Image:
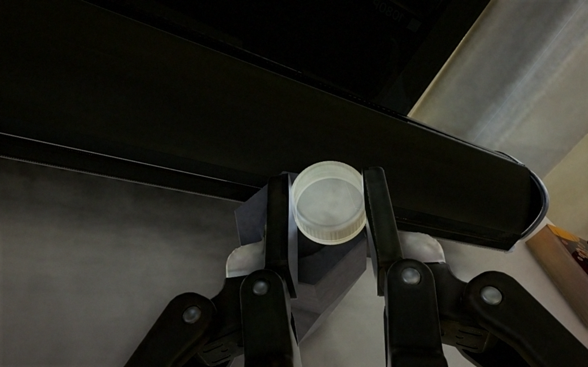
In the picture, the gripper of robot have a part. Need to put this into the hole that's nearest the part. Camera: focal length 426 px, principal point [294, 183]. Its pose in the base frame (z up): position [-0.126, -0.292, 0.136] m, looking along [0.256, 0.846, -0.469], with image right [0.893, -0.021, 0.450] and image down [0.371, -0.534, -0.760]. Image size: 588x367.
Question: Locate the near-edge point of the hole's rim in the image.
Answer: [302, 257]
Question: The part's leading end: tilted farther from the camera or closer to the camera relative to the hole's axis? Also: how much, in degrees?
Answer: farther, 9°
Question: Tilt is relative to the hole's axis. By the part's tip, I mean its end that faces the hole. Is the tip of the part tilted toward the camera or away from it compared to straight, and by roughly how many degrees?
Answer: Away from the camera, 9°
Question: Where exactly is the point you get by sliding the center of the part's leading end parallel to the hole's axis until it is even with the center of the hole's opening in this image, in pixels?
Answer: [331, 217]
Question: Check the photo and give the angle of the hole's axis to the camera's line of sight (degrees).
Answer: 31°
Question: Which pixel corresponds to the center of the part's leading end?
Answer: [330, 209]
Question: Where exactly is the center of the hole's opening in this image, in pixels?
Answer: [297, 222]
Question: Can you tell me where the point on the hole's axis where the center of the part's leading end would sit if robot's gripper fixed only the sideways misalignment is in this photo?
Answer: [295, 214]
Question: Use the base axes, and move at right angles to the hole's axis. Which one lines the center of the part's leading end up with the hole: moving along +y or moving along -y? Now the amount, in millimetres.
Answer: -y, 0.2 mm
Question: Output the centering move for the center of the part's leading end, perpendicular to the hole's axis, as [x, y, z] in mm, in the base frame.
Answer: [-10.5, -0.2, -7.6]
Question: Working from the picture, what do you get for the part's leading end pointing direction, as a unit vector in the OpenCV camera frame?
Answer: [0.13, 0.44, 0.89]
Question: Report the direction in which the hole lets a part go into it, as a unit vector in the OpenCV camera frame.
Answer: [0.13, 0.58, 0.80]
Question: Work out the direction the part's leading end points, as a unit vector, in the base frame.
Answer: [0.51, 0.51, -0.70]
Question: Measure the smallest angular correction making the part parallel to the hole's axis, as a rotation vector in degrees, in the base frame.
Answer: [-8, 0, -5]
